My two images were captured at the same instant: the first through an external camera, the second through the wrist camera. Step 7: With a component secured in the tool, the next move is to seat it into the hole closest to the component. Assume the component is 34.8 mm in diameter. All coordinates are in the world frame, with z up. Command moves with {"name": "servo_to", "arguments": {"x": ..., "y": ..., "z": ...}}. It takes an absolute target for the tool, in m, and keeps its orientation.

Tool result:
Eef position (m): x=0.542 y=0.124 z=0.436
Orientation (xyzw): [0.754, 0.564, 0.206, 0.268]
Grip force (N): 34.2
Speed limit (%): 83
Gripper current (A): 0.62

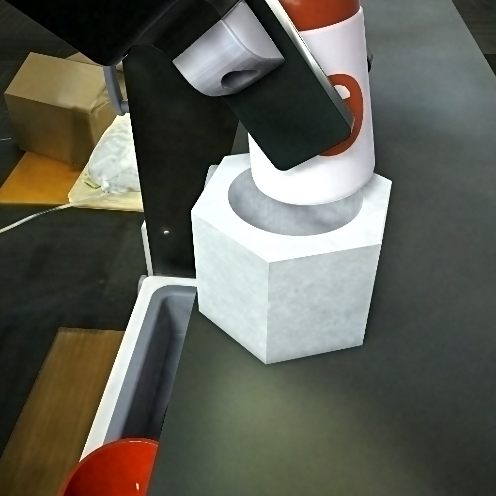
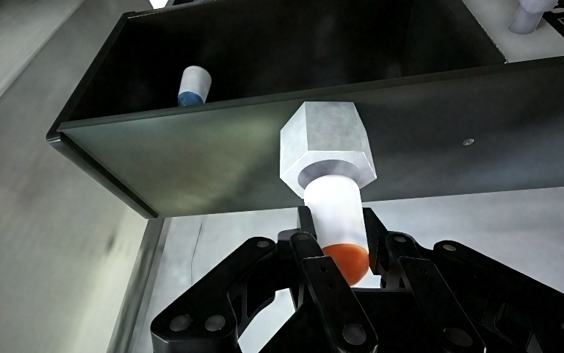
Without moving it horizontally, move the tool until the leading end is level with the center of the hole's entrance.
{"name": "servo_to", "arguments": {"x": 0.542, "y": 0.124, "z": 0.430}}
